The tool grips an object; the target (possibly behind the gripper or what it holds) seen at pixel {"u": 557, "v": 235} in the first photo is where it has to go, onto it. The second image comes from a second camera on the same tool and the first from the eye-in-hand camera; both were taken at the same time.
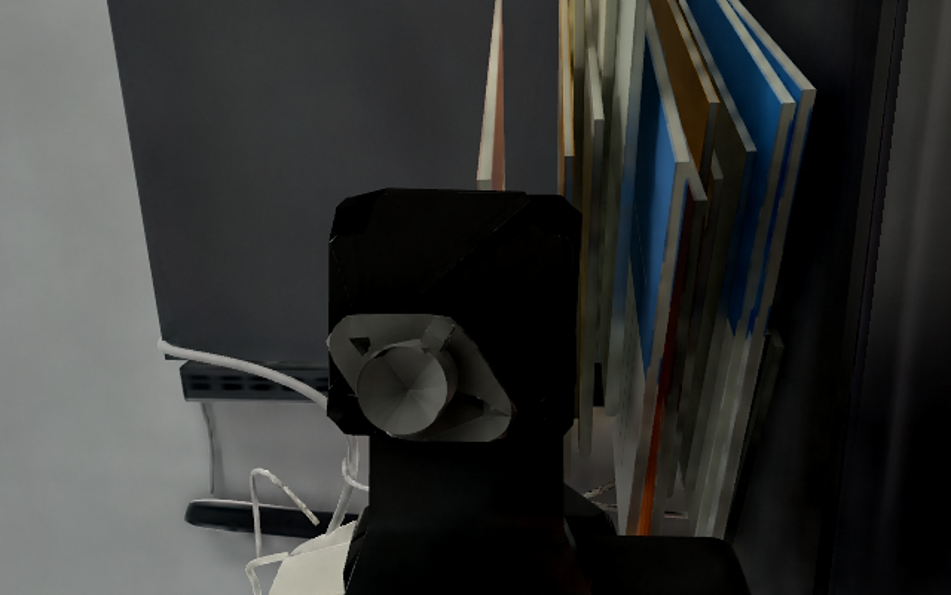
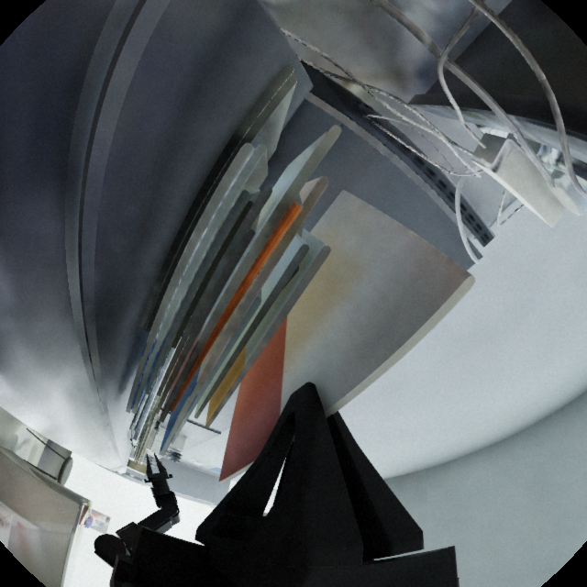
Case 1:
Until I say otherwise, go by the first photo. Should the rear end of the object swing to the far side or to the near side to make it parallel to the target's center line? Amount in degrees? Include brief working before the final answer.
If it were straight, the object would be seen about 94° from end-on
It's seen about 91° from end-on
Its rear end leans 94 - 91 = 3° to the near side, so its leading end points to the far side
So: 3° to the far side

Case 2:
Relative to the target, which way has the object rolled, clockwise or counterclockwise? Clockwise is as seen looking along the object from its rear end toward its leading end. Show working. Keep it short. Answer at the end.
Across its leading end, its midline runs from (499, 51) to (505, 426)
Matched to the target, that would run from (498, 65) to (505, 403)
So it's rolled about 10° counterclockwise
So: counterclockwise

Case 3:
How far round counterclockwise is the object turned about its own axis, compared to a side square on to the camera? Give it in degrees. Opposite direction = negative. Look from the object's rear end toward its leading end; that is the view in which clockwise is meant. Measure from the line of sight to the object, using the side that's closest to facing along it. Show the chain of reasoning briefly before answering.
Across its leading end, its midline runs from (499, 51) to (505, 426)
Square to the camera, that would run from (500, 55) to (504, 471)
So it's rolled about 28° clockwise
So: -28

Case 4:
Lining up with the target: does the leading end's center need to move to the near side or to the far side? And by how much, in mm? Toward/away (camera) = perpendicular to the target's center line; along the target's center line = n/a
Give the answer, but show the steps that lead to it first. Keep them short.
The first photo: leading end at (502, 266), target at (557, 235)
The second photo: leading end at (299, 293), target at (275, 267)
Let g be the gap along the axis, d the offset away from the first photo's camera, and s the offset downward in the first photo
s ≈ 12.9 mm
In the first photo it looks 22.8 mm out along the axis: 1.0 g = 22.8
In the second photo it looks 7.9 mm across the axis (down is positive): -0.75 d - 0.66 s = 7.9
Solving: g = 22.8 mm, d = -21.9 mm
So: 21.9 mm to the far side
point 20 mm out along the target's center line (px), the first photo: (512, 236)
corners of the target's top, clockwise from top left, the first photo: (556, 55), (557, 319), (558, 479), (557, 191)
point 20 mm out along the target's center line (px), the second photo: (294, 278)
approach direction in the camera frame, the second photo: [-0.83, -0.47, -0.29]
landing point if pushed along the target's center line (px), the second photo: (274, 279)
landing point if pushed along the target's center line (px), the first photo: (557, 265)

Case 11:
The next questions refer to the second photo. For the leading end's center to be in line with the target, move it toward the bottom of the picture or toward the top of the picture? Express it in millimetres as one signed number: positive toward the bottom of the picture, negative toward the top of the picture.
-8.3

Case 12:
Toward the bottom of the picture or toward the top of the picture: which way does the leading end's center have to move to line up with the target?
up
